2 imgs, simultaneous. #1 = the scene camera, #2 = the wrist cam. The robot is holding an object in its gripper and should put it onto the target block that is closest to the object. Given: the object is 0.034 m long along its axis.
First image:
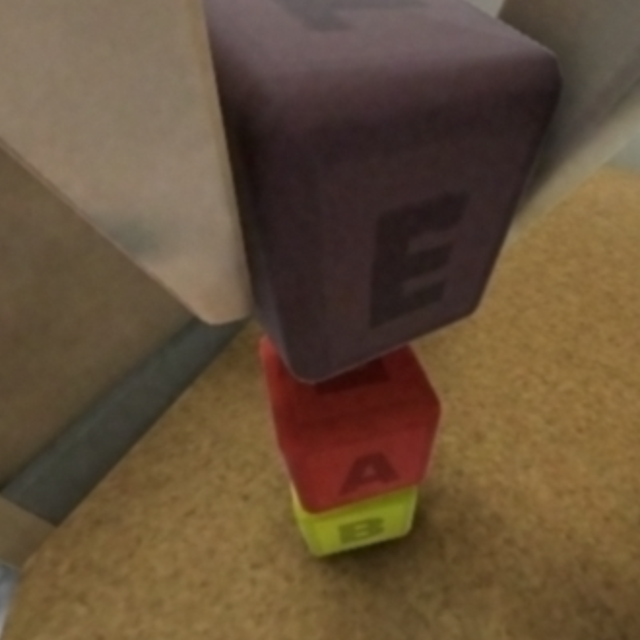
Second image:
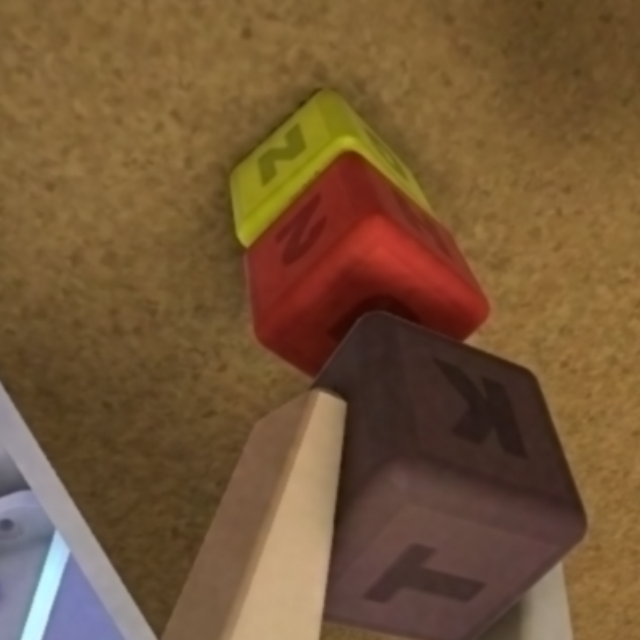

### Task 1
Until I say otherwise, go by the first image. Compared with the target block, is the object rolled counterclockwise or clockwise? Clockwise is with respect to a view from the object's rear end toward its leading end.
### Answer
Counterclockwise
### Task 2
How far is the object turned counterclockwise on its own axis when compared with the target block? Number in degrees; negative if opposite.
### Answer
+15
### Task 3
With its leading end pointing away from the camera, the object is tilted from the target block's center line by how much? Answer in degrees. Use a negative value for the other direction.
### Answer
+7
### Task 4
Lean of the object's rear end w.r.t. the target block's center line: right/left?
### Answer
Right
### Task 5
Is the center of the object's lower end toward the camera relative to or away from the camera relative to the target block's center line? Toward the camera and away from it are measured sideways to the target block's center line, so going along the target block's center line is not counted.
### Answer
Toward
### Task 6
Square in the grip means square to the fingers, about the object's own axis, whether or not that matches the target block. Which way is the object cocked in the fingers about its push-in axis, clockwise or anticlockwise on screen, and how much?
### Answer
anticlockwise, 6°
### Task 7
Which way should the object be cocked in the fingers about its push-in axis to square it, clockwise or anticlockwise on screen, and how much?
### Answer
clockwise, 6°
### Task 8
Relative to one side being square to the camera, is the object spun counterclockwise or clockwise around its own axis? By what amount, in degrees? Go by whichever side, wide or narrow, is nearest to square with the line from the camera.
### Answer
30° counterclockwise
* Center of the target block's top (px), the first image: (346, 365)
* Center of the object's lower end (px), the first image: (347, 287)
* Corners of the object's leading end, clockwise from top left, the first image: (215, 255), (377, 212), (477, 318), (304, 394)
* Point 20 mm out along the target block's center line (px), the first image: (338, 283)
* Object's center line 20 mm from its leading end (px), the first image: (346, 161)
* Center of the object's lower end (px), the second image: (402, 401)
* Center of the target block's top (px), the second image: (378, 329)
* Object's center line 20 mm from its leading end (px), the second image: (419, 496)
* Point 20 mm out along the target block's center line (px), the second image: (401, 396)
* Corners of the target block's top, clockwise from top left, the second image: (255, 342), (379, 220), (495, 317), (377, 423)
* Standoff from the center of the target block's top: 19.6 mm
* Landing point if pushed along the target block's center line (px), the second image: (379, 336)
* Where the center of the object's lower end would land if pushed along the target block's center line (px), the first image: (352, 367)
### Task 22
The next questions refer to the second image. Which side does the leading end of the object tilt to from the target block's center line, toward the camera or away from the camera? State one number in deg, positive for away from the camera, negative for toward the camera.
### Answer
-5
